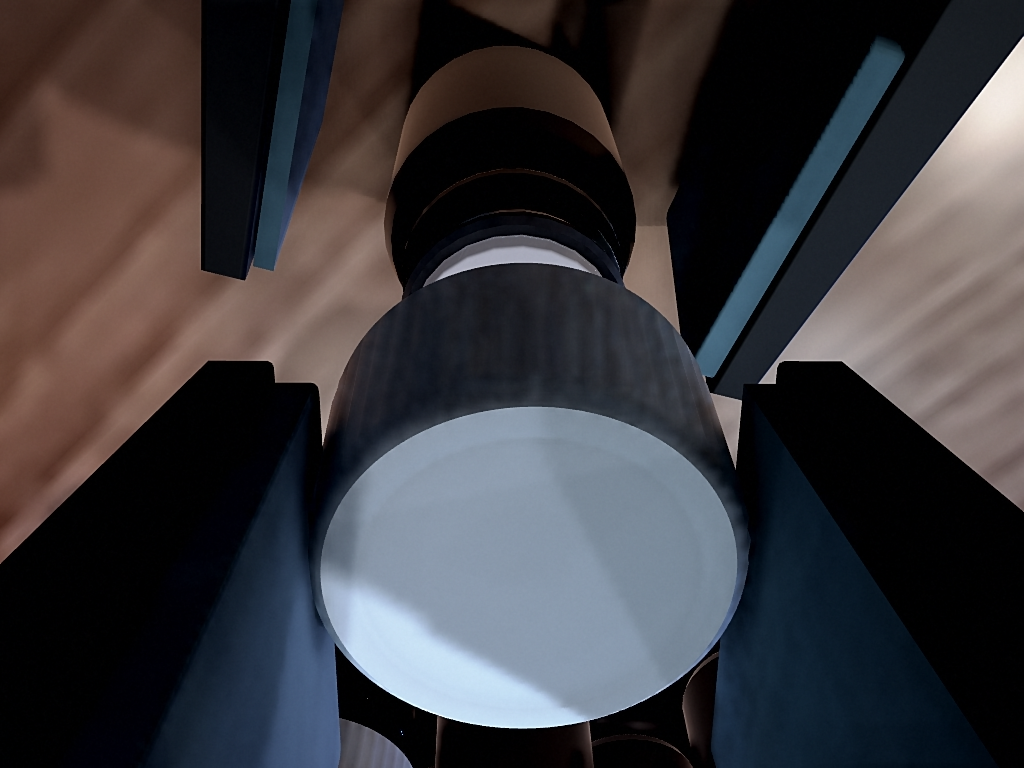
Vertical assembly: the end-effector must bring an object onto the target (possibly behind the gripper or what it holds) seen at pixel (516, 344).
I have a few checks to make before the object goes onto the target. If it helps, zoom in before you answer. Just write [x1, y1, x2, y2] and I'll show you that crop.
[140, 158, 750, 768]
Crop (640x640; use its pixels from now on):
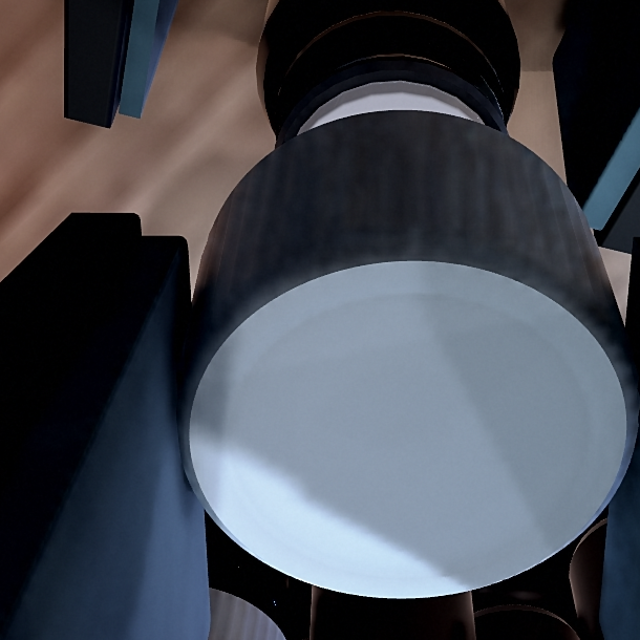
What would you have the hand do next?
It's lined up and straight, so push it straight on.
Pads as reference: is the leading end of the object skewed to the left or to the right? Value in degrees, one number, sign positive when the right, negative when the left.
0
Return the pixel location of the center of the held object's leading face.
(400, 290)
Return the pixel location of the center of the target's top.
(394, 195)
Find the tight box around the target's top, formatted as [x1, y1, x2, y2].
[283, 92, 505, 287]
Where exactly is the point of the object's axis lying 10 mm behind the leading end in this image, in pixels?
(405, 380)
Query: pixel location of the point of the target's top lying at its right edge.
(506, 189)
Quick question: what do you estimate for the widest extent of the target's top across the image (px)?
222 px
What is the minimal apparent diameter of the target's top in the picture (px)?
193 px
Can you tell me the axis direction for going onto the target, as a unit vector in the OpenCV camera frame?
[-0.02, -0.52, 0.85]
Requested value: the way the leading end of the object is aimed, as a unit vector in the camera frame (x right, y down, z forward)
[-0.02, -0.50, 0.86]
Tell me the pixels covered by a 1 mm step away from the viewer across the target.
11.4
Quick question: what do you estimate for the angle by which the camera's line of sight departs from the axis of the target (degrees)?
29°
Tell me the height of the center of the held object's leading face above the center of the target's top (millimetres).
10.6 mm
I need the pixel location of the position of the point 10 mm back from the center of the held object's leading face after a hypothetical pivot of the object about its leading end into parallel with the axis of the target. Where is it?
(404, 383)
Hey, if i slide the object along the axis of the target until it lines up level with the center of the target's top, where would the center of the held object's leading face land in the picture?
(396, 213)
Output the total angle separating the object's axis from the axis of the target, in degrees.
1°
